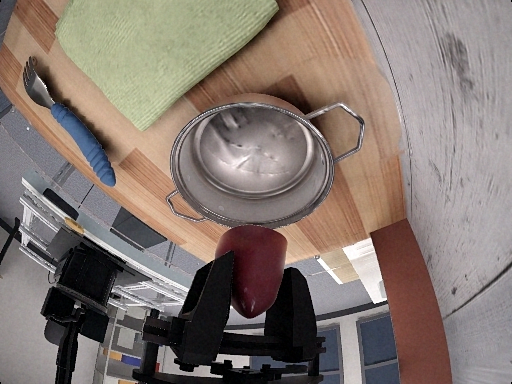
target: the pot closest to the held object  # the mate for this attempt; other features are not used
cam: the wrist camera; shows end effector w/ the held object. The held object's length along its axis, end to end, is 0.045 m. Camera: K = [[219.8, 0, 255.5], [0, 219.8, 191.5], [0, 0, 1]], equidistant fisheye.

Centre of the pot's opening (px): (250, 182)
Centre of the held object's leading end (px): (251, 244)
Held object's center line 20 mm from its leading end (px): (251, 276)
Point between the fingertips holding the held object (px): (252, 265)
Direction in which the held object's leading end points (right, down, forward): [0.01, -0.71, 0.70]
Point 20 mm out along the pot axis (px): (248, 208)
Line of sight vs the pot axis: 43.1°

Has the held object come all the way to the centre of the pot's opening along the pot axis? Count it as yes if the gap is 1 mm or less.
No
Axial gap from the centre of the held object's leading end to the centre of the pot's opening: 27 mm
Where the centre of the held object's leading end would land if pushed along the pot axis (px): (253, 209)

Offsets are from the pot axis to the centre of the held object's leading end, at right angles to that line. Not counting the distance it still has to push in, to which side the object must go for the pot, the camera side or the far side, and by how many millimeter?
To the camera side, 24 mm.

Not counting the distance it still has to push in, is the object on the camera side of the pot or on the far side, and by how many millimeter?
On the far side, 24 mm.
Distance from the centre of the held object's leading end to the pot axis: 24 mm
